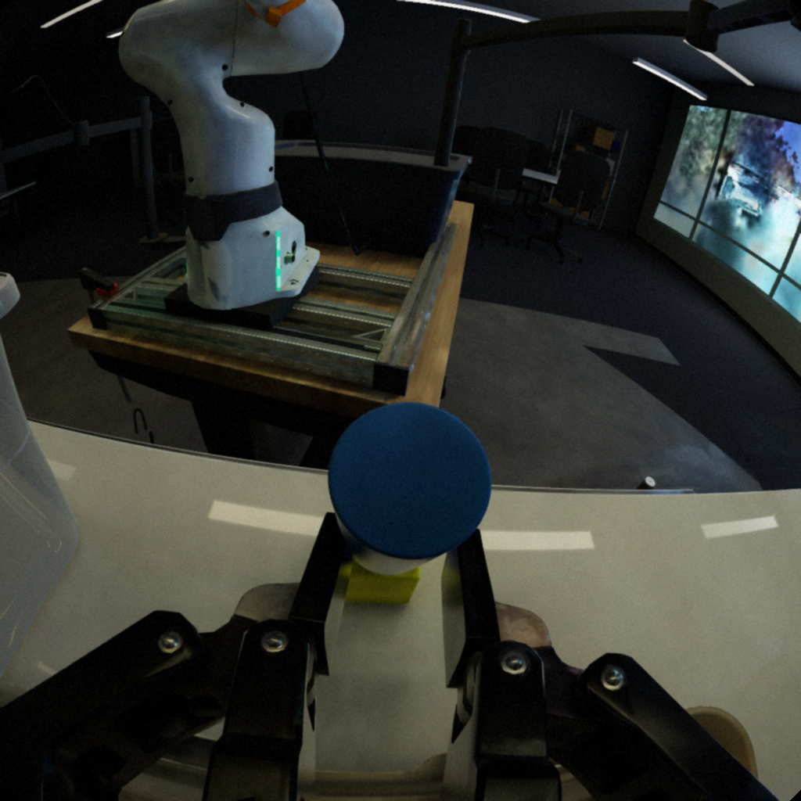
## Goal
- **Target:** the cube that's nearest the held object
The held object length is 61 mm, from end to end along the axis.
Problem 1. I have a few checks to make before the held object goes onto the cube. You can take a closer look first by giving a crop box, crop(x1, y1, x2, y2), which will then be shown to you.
crop(140, 320, 570, 750)
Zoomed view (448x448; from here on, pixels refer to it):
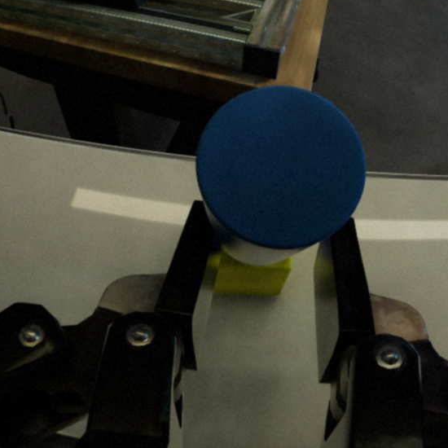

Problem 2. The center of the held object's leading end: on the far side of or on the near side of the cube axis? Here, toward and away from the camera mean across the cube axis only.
Far side

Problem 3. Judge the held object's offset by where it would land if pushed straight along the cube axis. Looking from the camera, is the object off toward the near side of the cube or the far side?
Far side

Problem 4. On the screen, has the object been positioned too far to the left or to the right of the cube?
It has been positioned too far to the right.

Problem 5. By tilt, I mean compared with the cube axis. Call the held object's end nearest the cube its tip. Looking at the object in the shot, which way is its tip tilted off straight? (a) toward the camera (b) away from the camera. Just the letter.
b

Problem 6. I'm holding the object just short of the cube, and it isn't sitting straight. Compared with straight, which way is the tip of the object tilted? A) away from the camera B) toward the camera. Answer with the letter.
A
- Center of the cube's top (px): (247, 228)
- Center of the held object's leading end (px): (259, 218)
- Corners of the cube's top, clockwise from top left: (206, 190), (288, 194), (293, 269), (200, 266)
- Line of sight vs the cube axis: 28°
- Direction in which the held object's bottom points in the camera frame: [-0.10, 0.47, 0.88]
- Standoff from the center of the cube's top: 5.7 mm
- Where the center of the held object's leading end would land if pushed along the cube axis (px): (257, 226)
